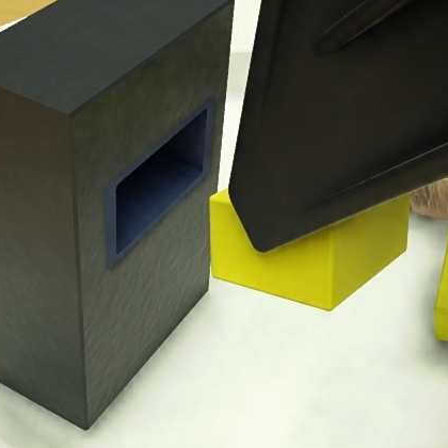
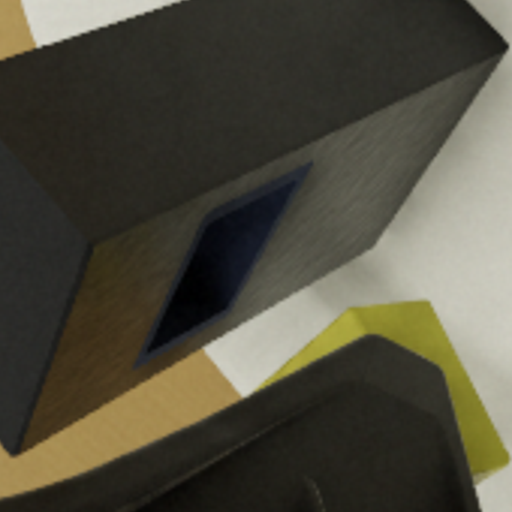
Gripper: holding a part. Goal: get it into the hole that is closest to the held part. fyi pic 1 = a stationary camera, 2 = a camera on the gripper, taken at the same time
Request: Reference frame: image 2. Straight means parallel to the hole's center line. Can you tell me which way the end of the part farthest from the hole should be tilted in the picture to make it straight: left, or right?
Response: Right
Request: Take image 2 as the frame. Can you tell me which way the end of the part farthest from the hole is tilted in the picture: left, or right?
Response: Left
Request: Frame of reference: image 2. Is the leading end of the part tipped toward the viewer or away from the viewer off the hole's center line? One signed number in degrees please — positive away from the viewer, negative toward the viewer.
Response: 6
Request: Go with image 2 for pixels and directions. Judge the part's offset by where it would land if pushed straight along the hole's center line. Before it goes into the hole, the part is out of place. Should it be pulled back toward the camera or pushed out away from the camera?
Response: Pushed out
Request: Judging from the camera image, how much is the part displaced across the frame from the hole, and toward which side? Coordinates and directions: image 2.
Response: 2.5 mm toward the right
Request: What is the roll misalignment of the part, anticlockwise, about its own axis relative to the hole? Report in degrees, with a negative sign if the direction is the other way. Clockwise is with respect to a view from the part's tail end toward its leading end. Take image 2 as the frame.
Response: -13
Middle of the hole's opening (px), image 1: (163, 179)
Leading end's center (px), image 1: (256, 212)
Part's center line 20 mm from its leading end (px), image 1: (349, 233)
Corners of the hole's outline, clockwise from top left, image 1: (115, 186), (207, 107), (202, 173), (116, 256)
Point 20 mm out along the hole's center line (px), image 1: (252, 217)
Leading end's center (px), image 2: (320, 359)
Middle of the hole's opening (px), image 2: (218, 271)
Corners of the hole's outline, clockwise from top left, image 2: (207, 223), (299, 178), (226, 309), (143, 356)
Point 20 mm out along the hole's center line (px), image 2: (311, 376)
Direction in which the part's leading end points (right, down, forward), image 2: [-0.43, -0.87, 0.22]
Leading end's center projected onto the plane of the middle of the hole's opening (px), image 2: (229, 256)
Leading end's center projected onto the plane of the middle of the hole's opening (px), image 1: (170, 176)
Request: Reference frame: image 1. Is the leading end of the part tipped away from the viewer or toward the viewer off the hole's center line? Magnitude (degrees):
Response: Away, 14°
